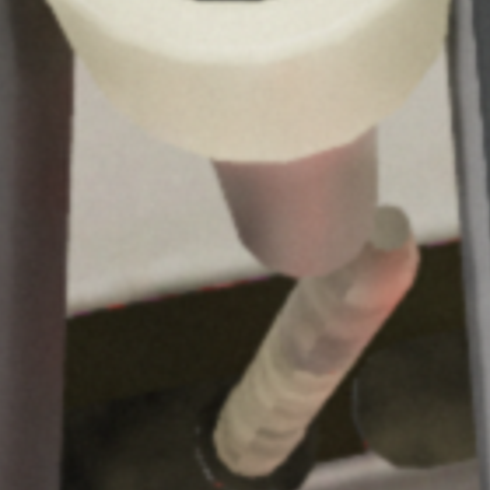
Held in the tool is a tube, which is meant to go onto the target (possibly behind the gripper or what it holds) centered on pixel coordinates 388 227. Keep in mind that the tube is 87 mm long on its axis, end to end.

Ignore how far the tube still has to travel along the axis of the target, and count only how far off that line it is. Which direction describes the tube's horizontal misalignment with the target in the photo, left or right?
Left
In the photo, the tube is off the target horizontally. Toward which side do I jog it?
The right side
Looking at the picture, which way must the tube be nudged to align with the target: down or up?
Down
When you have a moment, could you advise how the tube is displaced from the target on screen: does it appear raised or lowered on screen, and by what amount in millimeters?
Raised, 1 mm
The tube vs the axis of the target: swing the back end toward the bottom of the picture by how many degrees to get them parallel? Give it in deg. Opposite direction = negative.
-1.8
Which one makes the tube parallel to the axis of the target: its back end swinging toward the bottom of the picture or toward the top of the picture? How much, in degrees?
1.8° up
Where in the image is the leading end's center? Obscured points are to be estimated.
(304, 204)
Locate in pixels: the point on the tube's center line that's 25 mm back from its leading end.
(291, 136)
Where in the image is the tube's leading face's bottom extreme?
(304, 278)
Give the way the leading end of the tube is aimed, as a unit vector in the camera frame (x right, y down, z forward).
[0.04, 0.36, 0.93]
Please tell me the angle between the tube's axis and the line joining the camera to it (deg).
11.2
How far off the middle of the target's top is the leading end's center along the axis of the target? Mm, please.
Can't tell exactly from nearly end-on: roughly 0 to 19 mm. A side view would help.
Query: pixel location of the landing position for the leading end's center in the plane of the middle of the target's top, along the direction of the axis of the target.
(298, 217)
